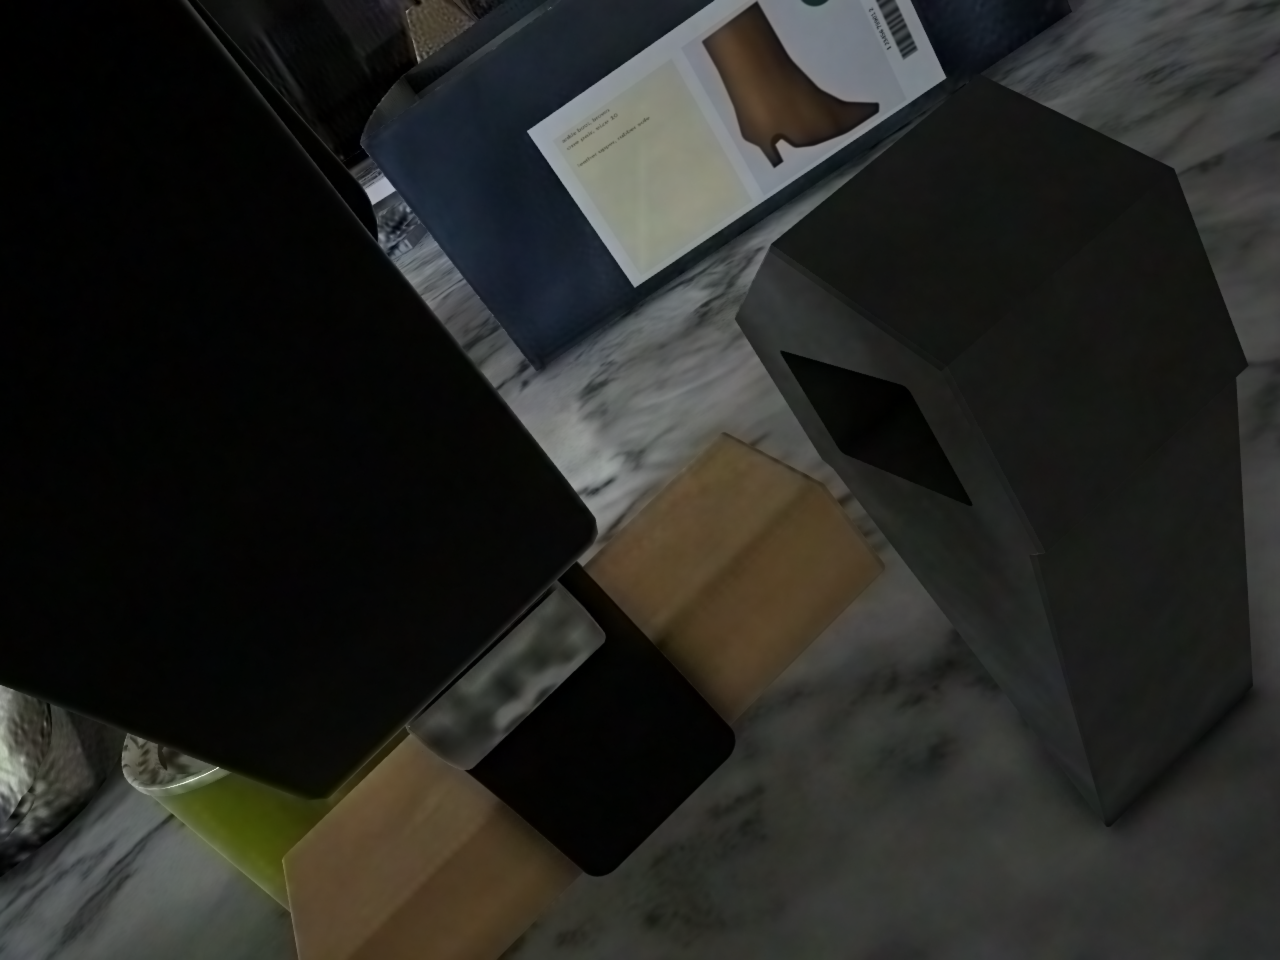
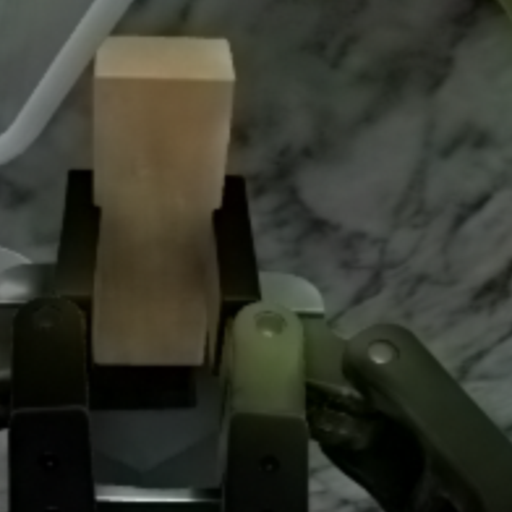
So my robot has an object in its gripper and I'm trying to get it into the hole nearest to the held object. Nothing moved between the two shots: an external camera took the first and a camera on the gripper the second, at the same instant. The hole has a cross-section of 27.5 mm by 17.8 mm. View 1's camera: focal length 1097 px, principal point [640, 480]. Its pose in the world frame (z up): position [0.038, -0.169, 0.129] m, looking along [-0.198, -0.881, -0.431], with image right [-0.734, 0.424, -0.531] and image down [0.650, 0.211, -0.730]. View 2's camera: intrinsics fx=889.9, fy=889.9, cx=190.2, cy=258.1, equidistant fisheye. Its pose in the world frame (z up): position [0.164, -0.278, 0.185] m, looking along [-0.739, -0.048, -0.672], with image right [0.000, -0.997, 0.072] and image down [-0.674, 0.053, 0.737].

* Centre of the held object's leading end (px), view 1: [801, 494]
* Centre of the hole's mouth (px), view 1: [870, 423]
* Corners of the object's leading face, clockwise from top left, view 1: [722, 428], [824, 481], [890, 568], [783, 505]
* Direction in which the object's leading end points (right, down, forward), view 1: [0.72, -0.69, 0.10]
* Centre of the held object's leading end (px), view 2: [148, 341]
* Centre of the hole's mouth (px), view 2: [138, 378]
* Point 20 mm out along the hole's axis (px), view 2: [139, 327]
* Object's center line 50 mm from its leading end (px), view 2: [157, 170]
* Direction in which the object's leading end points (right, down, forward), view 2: [-0.07, 0.73, 0.68]
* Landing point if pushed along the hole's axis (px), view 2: [147, 369]
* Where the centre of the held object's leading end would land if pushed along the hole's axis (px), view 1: [868, 436]
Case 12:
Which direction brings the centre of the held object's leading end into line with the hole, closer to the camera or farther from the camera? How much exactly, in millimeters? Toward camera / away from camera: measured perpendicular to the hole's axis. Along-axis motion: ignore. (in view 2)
Closer, 2.8 mm
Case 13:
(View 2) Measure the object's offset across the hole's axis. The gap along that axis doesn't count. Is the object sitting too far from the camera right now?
Yes
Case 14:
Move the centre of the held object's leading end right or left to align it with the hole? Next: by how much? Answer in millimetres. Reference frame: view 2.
Left, 2.2 mm
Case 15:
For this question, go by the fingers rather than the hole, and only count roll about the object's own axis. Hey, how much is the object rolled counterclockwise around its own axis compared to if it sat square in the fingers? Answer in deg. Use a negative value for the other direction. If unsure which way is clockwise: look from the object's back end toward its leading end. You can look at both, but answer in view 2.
1
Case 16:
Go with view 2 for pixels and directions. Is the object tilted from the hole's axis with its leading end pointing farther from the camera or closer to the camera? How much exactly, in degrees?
Closer, 5 degrees
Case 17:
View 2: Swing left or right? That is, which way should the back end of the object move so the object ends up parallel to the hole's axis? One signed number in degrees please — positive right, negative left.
-1
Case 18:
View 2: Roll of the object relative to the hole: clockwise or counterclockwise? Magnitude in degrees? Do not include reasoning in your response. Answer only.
Clockwise, 1 degree
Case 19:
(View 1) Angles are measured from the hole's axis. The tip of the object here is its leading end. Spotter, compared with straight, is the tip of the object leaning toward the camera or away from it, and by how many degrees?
Toward the camera, 3°
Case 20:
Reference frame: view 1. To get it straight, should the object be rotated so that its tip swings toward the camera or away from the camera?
Away from the camera
